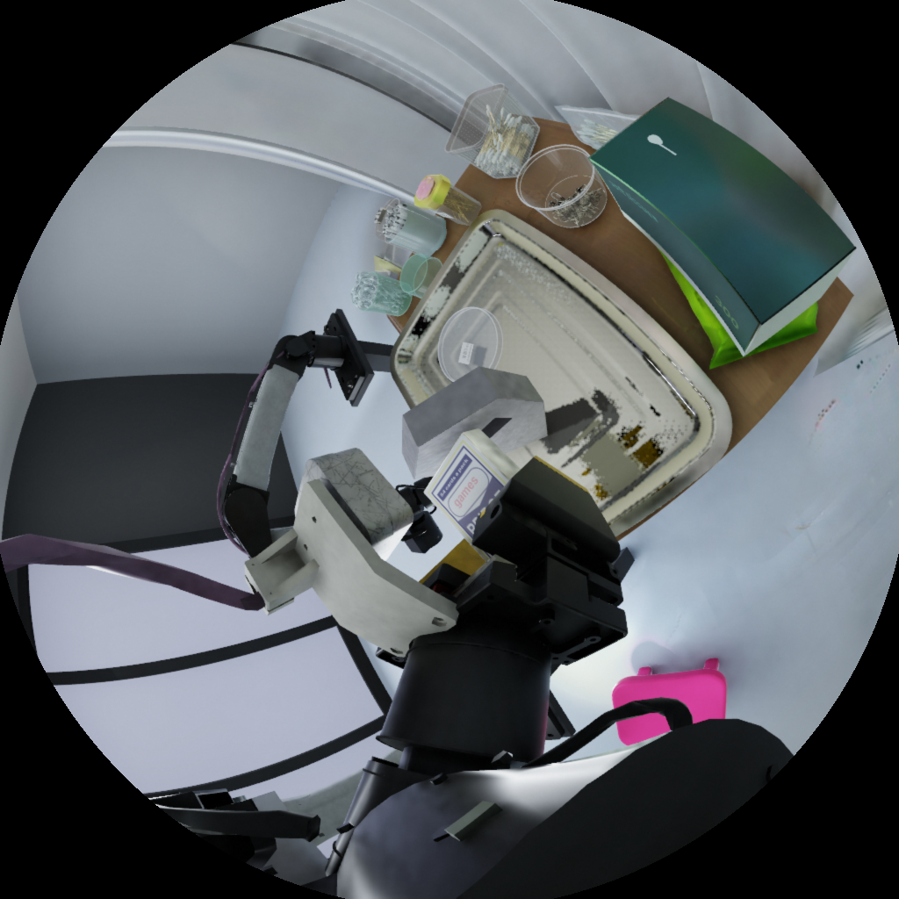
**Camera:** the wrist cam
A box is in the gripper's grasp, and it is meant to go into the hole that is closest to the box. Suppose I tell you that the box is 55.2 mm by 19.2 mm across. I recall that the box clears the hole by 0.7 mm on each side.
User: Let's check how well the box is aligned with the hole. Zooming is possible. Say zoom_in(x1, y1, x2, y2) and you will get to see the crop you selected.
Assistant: zoom_in(370, 400, 570, 600)
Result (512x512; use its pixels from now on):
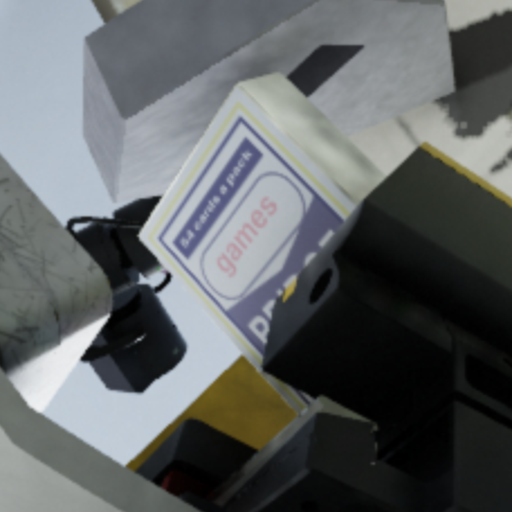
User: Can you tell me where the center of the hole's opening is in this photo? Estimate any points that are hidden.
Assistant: [276, 106]
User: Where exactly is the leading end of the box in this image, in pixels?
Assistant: [204, 156]
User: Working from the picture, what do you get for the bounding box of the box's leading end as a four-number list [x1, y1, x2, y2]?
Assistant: [134, 69, 279, 236]
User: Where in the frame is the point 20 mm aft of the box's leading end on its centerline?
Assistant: [257, 212]
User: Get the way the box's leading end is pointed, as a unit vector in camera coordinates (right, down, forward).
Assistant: [-0.65, -0.68, 0.34]
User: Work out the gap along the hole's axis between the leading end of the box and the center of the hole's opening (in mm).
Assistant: 8.3 mm
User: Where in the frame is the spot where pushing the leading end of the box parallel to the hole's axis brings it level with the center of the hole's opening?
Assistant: [190, 128]
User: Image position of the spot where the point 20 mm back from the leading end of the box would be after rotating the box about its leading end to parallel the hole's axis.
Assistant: [239, 225]
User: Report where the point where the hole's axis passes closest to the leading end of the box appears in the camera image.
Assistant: [290, 132]
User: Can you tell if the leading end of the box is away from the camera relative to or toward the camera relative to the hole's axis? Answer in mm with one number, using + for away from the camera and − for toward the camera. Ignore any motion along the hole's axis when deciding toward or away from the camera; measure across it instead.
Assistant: -17.0
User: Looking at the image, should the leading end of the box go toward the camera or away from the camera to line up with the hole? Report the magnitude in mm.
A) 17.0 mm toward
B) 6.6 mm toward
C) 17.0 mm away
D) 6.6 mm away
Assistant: C
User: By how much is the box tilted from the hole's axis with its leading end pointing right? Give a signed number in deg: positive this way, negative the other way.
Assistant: -15.8
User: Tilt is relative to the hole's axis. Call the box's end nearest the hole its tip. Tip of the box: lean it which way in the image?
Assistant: Right
